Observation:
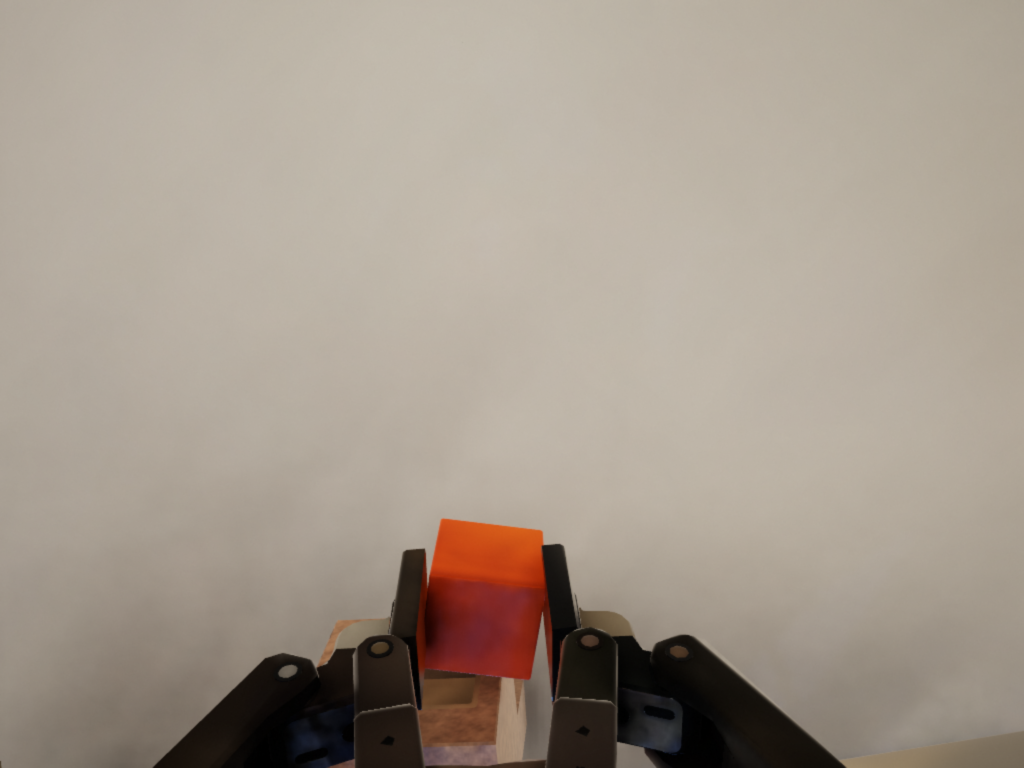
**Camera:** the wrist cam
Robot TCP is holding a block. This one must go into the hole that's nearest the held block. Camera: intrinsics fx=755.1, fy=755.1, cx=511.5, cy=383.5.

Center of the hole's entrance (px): (423, 667)
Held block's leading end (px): (477, 639)
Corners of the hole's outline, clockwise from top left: (382, 635), (481, 631), (471, 703), (358, 707)
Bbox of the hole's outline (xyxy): [358, 631, 481, 707]
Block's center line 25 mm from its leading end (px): (488, 563)
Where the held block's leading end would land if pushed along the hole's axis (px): (482, 681)
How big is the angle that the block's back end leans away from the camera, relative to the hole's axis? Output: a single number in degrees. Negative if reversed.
-3
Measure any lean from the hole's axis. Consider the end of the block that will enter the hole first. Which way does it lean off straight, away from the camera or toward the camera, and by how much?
Away from the camera, 3°
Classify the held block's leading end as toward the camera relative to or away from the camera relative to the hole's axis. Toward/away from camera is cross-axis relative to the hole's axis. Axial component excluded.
Toward
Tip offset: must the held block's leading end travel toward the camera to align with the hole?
No
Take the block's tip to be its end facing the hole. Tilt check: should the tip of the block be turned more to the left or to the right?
right
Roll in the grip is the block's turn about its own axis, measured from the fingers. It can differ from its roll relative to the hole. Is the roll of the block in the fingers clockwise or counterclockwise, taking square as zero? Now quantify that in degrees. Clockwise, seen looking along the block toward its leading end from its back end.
Clockwise, 3°
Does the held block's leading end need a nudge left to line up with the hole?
Yes
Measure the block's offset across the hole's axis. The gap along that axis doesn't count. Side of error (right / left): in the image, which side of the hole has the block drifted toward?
Right
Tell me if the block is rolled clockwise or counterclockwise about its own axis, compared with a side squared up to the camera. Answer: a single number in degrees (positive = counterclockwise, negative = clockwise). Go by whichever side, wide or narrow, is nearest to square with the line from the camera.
2
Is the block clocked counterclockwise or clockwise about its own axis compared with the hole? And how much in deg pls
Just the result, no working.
Counterclockwise, 2°
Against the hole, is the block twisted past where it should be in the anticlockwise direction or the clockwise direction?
anticlockwise
